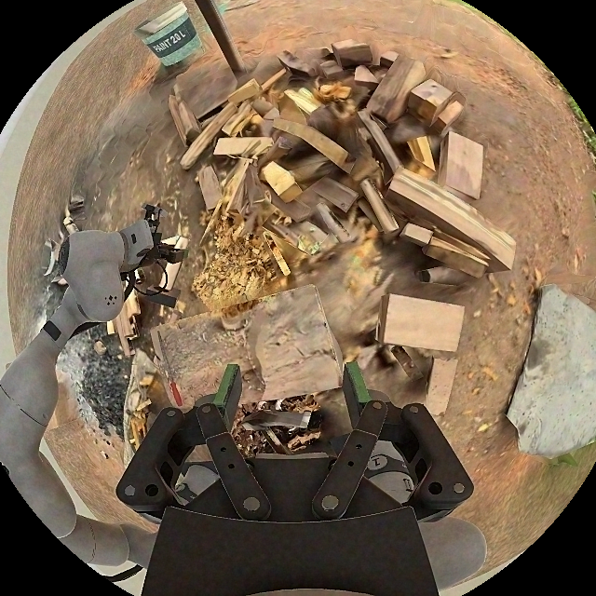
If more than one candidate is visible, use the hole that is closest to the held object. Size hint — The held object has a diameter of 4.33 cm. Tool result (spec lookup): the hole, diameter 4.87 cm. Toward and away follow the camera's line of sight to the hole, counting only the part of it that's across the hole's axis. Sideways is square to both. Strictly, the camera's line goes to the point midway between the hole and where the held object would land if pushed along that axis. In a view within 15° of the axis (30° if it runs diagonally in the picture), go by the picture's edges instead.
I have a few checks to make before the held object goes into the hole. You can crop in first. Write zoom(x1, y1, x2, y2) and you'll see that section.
zoom(110, 210, 210, 310)
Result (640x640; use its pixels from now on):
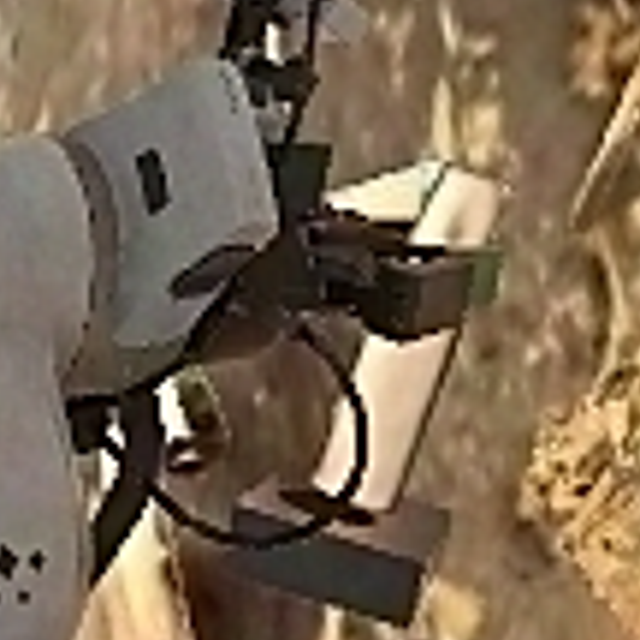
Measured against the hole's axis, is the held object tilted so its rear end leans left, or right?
right
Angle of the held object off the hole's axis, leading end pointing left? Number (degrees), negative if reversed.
4.7
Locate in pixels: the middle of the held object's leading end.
x=353, y=495
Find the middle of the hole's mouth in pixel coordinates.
x=327, y=507
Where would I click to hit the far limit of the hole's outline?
x=331, y=496
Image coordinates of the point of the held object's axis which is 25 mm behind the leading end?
x=372, y=442
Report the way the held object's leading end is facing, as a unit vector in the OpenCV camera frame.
[-0.38, 0.92, -0.01]
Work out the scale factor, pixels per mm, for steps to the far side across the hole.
0.5
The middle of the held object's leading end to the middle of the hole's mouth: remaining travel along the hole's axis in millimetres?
Unclear from this far: about 0 to 48 mm. A closer look would settle it.
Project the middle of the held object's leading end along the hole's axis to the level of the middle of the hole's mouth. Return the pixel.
x=347, y=518
